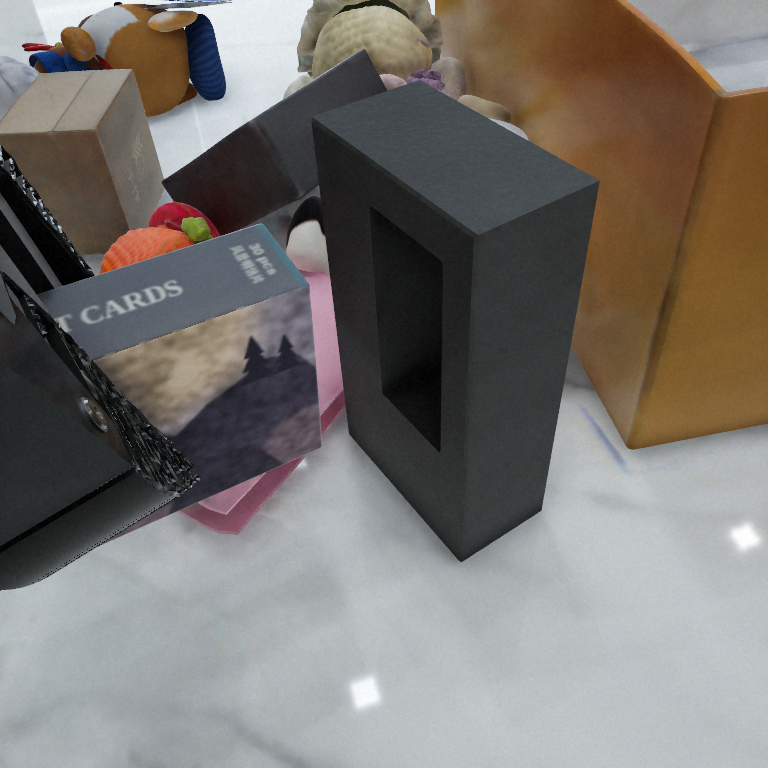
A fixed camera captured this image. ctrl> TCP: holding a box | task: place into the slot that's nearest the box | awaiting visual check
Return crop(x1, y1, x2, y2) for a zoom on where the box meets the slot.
crop(50, 0, 520, 470)
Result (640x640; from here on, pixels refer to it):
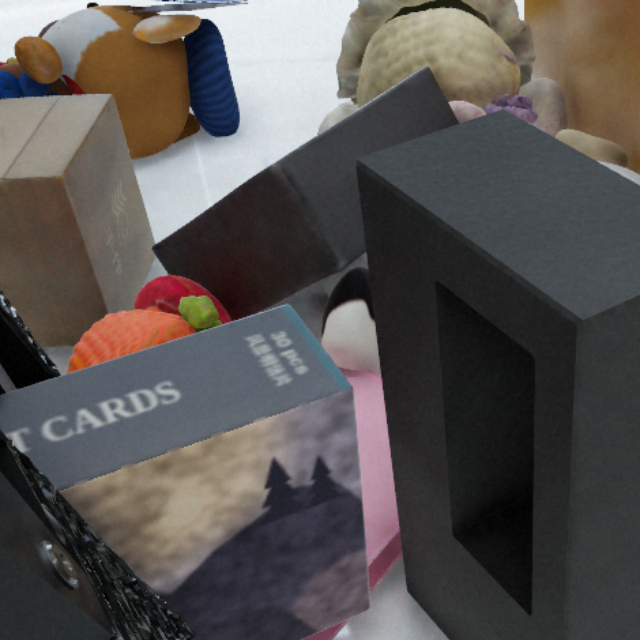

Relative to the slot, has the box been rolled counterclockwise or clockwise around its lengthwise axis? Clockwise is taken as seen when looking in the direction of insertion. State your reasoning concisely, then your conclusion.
Across its leading end, its midline runs from (307, 427) to (365, 512)
Matched to the slot, that would run from (307, 432) to (365, 507)
So it's rolled about 5° clockwise
Answer: clockwise

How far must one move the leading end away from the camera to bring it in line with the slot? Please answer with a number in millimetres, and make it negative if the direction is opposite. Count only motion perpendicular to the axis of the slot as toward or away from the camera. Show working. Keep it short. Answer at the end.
Leading end at (335, 468), slot at (486, 460)
Gap along the axis ≈ 22.9 mm
Pushed straight in, it lands at (444, 417)
Its miss has a component of 19.4 px farther from the camera
Scale that way ≈ 2.29 px/mm
Offset = 19.4 / 2.29 = 8.5 mm
Answer: -8.5

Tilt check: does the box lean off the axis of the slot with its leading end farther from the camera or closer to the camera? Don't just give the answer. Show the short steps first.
If it were straight, the box would be seen about 73° from end-on
It's seen about 75° from end-on
Its tail end leans 75 - 73 = 2° farther from the camera, so its leading end points closer to the camera
Answer: closer

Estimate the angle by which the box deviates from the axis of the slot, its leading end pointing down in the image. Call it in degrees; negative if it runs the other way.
4

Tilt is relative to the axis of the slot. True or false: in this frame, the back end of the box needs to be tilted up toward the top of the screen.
False

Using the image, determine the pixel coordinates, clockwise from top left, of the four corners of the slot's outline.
(434, 278), (535, 356), (531, 618), (452, 535)

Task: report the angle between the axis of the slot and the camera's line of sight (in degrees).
65

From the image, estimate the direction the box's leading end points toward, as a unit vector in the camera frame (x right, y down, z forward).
[0.87, -0.37, 0.34]

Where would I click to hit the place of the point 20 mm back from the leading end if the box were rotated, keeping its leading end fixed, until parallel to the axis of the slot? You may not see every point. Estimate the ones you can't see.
(230, 516)
